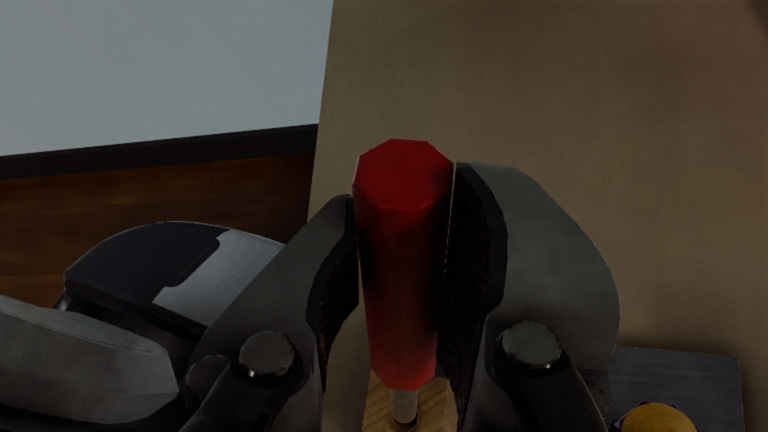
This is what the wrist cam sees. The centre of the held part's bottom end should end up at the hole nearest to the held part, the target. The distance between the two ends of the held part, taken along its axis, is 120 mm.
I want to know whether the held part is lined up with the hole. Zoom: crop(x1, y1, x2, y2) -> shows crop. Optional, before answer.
crop(350, 312, 470, 432)
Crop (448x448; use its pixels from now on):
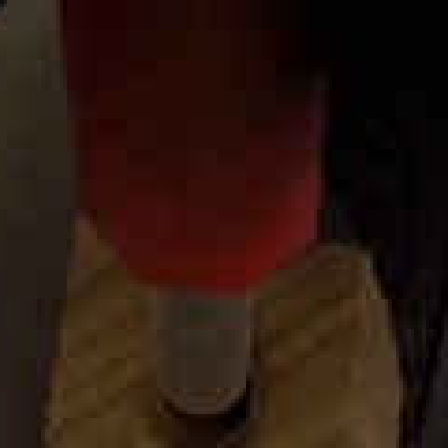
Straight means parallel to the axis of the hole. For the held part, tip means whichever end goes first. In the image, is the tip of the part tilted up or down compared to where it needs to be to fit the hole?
down
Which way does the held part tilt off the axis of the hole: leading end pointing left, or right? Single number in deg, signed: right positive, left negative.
-12.6
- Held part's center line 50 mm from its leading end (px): [201, 126]
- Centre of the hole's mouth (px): [198, 386]
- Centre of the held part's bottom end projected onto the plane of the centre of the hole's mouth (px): [234, 386]
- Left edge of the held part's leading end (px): [156, 369]
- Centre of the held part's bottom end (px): [202, 371]
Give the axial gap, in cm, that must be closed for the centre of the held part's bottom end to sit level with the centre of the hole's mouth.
Hard to tell when looking along the axis: probably 0.00 to 2.30 cm. A side view would help.
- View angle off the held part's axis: 20.1°
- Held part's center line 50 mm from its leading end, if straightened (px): [46, 301]
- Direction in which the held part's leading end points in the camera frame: [0.03, 0.63, 0.78]
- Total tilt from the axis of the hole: 19.4°
